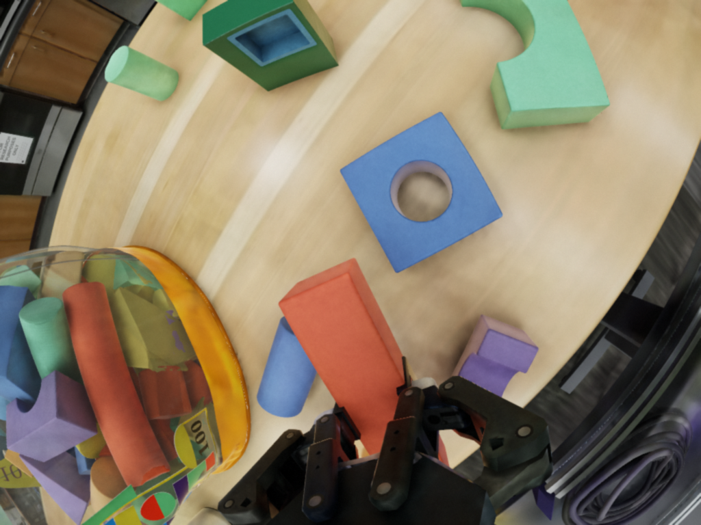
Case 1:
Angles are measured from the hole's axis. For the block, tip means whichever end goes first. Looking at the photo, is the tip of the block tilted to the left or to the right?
To the left.
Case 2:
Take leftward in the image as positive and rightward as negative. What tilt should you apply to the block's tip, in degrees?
-14.7°
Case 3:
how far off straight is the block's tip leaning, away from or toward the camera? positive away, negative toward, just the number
-4.9°
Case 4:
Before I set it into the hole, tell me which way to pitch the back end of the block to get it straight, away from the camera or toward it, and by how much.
Toward the camera by 4.9°
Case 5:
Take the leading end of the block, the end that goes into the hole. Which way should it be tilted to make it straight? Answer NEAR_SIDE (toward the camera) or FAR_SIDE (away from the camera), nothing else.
FAR_SIDE
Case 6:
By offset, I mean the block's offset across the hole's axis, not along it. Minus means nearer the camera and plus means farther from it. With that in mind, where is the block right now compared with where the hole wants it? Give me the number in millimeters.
-22.4 mm
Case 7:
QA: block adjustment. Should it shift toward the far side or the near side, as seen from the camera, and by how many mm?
Far side, 22.4 mm
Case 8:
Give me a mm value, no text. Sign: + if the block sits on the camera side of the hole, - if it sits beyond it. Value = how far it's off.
22.4
